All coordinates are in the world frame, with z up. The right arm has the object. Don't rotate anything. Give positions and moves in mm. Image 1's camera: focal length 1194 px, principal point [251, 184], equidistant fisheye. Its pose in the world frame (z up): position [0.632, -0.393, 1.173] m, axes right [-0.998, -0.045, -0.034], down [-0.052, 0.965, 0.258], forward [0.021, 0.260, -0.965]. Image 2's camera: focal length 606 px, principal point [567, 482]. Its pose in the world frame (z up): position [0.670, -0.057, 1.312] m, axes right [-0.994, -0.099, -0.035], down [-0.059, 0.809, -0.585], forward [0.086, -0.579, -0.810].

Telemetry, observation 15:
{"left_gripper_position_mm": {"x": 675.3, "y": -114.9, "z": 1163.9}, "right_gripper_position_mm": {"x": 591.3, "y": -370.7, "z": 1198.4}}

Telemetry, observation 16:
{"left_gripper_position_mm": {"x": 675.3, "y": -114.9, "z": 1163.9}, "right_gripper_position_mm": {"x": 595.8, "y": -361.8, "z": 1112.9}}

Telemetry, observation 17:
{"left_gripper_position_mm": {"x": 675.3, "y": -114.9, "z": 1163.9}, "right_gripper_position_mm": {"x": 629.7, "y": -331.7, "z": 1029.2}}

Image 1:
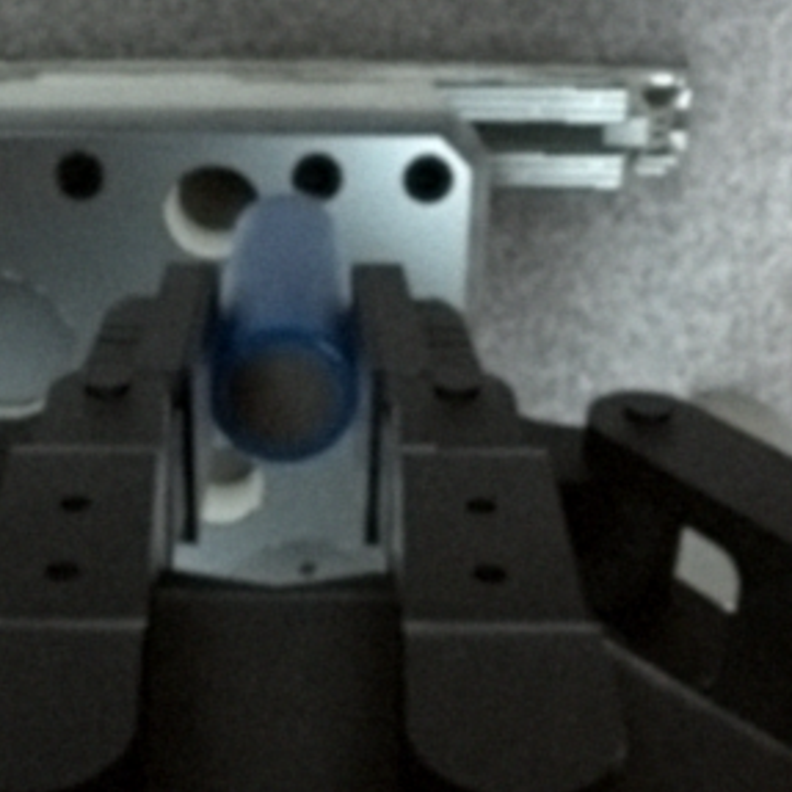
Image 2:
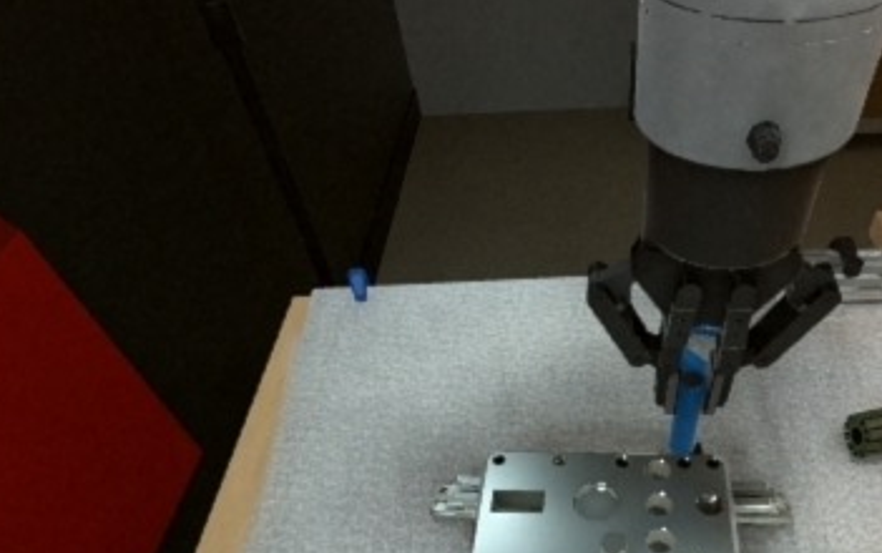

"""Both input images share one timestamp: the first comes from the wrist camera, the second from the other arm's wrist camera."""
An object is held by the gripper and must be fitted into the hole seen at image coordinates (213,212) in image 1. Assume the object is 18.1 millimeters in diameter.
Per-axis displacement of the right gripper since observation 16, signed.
{"x": 33.9, "y": 30.1, "z": -83.7}
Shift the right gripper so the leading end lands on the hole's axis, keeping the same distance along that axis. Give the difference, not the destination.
{"x": 14.0, "y": 3.1, "z": 0.0}
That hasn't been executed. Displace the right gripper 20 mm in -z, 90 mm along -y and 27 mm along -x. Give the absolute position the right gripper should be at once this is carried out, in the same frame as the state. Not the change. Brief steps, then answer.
Now at {"x": 629.7, "y": -331.7, "z": 1029.2}
Move by {"x": -27.0, "y": -90.0, "z": -20.0}
x: 629.7 - 27.0 = 602.7
y: -331.7 - 90.0 = -421.7
z: 1029.2 - 20.0 = 1009.2
So: {"x": 602.7, "y": -421.7, "z": 1009.2}
